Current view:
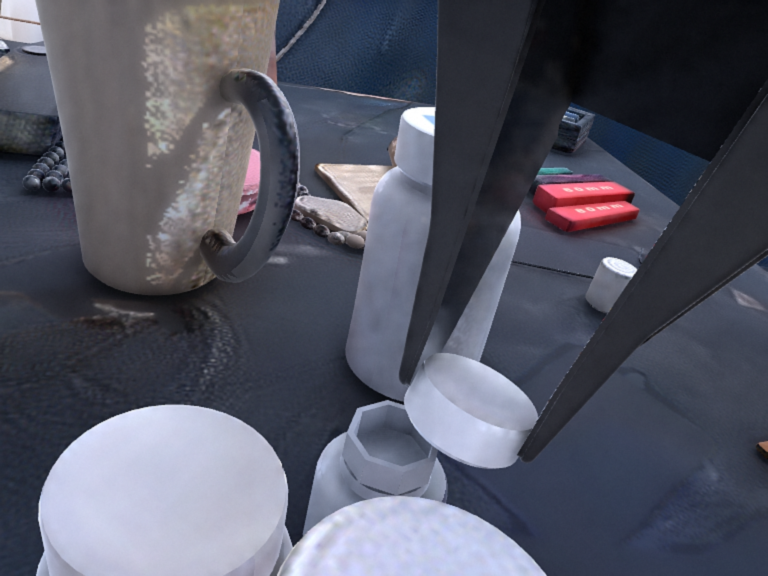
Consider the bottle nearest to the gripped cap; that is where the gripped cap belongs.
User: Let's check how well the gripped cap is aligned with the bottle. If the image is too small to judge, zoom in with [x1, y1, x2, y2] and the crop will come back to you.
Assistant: [280, 206, 650, 576]
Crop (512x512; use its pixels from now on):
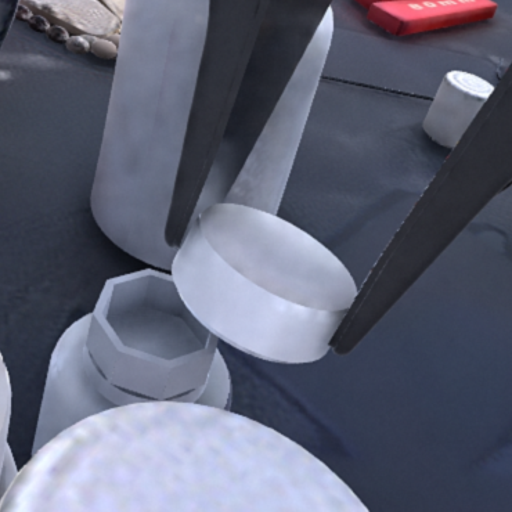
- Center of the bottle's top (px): (159, 314)
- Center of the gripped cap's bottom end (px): (246, 308)
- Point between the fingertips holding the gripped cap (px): (259, 301)
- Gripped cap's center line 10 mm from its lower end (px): (275, 256)
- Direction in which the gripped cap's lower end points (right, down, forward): [-0.39, 0.86, 0.33]
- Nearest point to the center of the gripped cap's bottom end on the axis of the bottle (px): (169, 277)
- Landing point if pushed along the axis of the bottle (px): (234, 345)
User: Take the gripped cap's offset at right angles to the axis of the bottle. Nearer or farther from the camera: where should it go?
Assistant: farther
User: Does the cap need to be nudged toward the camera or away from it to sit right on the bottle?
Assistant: Away from it
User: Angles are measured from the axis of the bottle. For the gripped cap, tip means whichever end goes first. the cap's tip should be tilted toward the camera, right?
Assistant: no
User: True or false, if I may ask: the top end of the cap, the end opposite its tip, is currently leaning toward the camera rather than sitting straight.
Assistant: False
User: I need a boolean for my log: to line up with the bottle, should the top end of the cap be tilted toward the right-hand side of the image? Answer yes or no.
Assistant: no
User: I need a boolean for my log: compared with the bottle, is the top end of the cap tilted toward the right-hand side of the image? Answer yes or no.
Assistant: yes
